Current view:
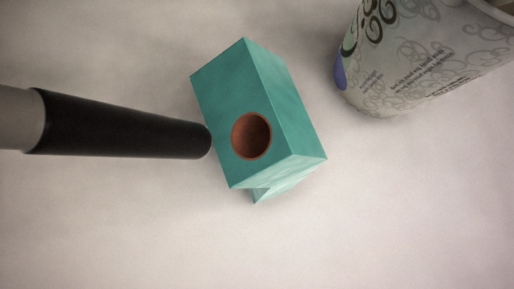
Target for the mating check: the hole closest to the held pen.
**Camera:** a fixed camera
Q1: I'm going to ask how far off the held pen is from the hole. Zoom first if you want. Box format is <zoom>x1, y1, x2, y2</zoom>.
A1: <zoom>60, 59, 290, 289</zoom>
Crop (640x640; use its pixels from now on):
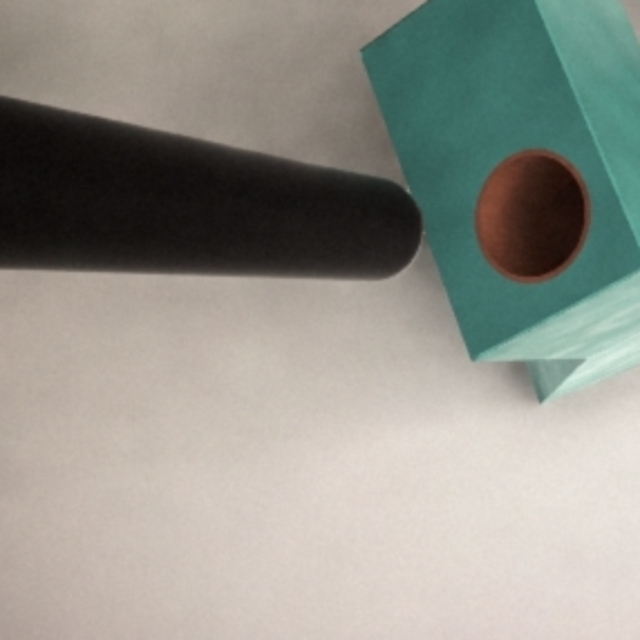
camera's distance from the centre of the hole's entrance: 14.3 cm
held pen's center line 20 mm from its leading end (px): (257, 215)
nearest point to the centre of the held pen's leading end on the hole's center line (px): (393, 190)
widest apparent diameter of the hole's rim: 122 px
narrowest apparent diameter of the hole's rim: 104 px
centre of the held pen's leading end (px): (393, 232)
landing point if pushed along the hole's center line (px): (531, 250)
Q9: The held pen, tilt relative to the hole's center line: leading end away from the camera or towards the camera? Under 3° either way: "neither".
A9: neither
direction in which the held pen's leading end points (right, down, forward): [0.50, 0.07, 0.86]
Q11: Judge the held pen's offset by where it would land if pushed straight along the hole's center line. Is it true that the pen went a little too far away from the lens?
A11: No
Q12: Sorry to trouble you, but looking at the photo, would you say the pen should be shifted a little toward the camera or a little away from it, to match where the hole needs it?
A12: away
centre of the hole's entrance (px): (531, 215)
